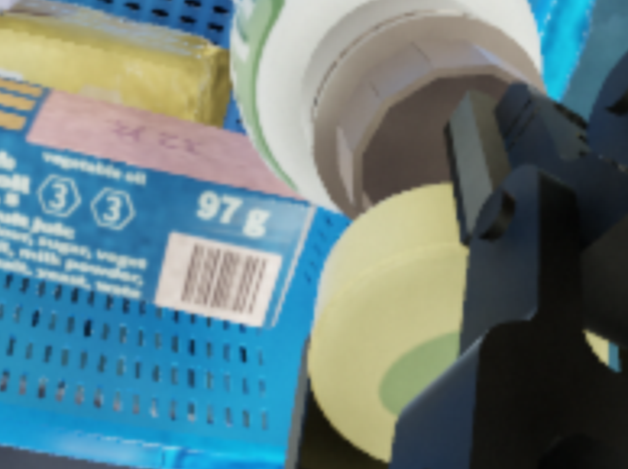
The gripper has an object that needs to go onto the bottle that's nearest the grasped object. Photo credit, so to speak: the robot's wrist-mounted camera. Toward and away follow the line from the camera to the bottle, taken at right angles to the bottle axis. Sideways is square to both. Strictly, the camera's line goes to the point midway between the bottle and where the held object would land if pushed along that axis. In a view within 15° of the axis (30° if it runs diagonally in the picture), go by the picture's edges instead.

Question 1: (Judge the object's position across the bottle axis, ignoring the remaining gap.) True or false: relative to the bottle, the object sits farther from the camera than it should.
True

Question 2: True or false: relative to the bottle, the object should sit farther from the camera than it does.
False

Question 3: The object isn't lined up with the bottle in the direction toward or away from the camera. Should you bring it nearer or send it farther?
Nearer

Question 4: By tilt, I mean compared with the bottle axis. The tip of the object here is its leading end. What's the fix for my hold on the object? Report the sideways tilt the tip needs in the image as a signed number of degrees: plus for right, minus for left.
-12°

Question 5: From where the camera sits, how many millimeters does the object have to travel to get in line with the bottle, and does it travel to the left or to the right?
10.9 mm, to the right

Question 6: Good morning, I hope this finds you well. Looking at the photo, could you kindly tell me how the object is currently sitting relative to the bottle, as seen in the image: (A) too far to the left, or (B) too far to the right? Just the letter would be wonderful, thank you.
A

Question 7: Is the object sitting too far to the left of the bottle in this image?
Yes
